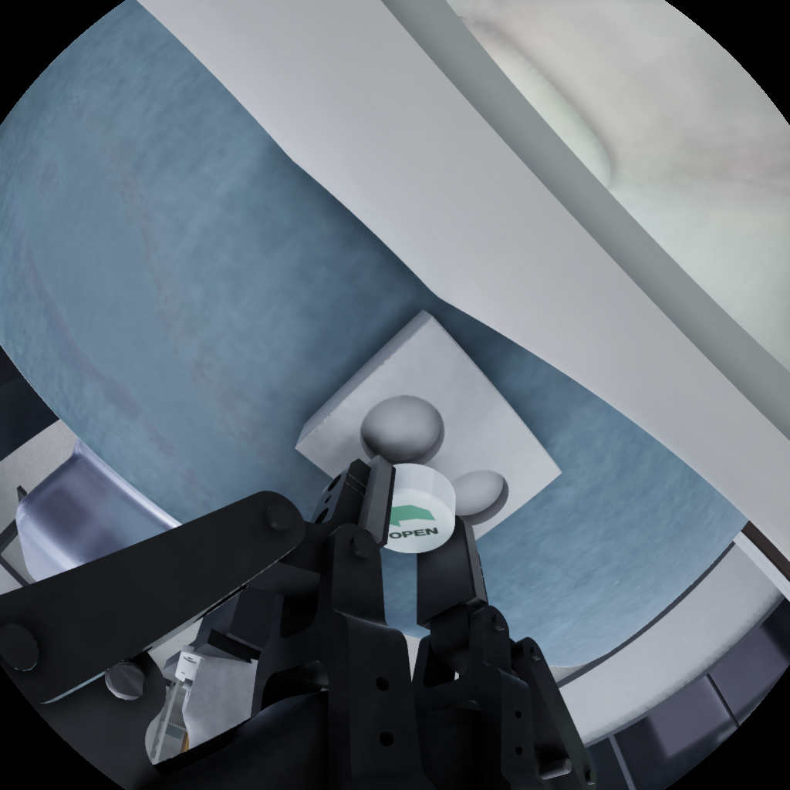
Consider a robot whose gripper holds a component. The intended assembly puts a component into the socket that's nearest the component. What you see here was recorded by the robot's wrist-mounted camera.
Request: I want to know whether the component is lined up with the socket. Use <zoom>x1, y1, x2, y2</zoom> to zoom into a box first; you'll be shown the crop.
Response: <zoom>280, 340, 500, 560</zoom>
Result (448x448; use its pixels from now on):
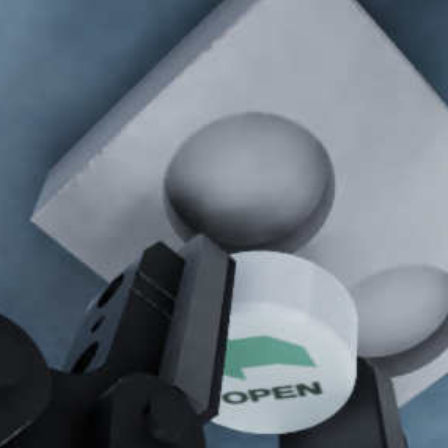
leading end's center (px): (266, 321)
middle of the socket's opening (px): (249, 193)
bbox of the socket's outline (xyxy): [162, 112, 335, 265]
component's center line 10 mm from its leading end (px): (260, 361)
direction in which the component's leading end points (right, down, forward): [0.14, -0.42, 0.90]
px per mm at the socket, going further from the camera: 4.3
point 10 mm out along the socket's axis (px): (254, 217)
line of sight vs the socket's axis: 28 degrees
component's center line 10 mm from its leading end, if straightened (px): (273, 358)
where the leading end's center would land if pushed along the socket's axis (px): (252, 243)
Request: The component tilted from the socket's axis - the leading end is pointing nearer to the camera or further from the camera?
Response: nearer
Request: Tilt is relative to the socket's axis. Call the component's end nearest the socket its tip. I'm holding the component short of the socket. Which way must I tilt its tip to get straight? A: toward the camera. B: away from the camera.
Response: B
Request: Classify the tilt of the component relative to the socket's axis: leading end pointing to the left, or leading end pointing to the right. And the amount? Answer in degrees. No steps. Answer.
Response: right, 13 degrees
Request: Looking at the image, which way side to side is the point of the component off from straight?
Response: Right
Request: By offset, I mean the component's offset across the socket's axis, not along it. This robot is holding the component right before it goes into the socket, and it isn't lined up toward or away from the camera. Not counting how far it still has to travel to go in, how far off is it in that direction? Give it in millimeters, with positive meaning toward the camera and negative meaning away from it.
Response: -12 mm
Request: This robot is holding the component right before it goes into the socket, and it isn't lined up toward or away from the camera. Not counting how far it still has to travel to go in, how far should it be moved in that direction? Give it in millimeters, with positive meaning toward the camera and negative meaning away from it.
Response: +12 mm
